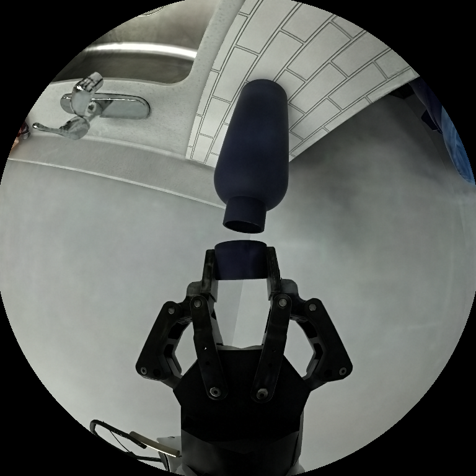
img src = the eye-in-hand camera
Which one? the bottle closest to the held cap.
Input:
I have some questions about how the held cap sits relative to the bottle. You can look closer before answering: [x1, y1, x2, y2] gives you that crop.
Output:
[190, 190, 310, 310]
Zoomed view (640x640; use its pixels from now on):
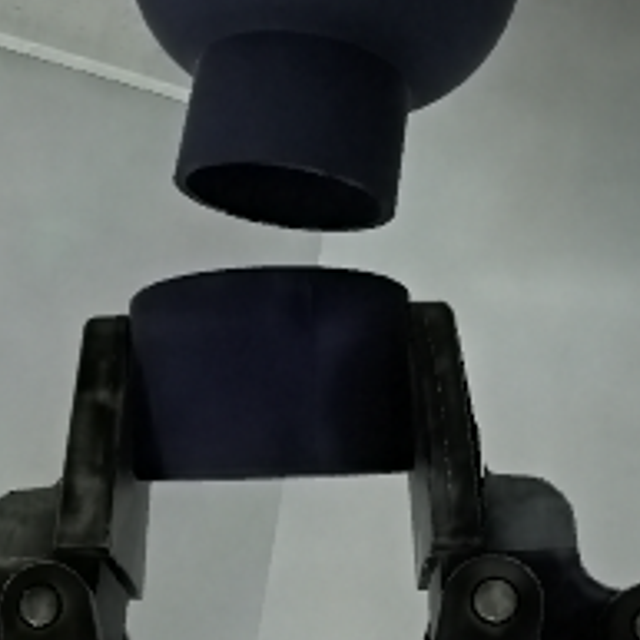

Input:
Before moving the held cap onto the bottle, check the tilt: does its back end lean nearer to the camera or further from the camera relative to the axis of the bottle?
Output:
Nearer

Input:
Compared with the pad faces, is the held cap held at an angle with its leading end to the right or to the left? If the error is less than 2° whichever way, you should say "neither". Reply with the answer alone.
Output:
neither

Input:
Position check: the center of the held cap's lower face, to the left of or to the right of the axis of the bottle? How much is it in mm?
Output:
Right, 0.3 mm

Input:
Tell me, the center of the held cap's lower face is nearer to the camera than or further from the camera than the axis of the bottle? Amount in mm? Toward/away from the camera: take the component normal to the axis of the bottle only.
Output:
Nearer, 5.4 mm

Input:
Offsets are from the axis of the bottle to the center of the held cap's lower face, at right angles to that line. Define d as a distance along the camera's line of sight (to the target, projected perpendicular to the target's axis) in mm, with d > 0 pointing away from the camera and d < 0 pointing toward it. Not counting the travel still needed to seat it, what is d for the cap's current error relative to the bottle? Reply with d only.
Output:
-5.4

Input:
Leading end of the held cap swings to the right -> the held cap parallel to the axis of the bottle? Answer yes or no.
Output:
Yes

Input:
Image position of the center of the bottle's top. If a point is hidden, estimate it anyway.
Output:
(283, 199)

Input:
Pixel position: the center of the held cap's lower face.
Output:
(269, 298)

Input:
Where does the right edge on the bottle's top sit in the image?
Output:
(394, 217)

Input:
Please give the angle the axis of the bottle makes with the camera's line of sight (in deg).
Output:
74°

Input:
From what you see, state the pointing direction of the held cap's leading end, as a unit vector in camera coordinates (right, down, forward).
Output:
[-0.03, -0.97, 0.26]

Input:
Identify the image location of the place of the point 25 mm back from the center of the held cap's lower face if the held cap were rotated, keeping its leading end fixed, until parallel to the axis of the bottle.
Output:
(242, 461)

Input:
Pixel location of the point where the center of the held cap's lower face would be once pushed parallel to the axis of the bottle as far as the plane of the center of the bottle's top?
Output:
(287, 189)
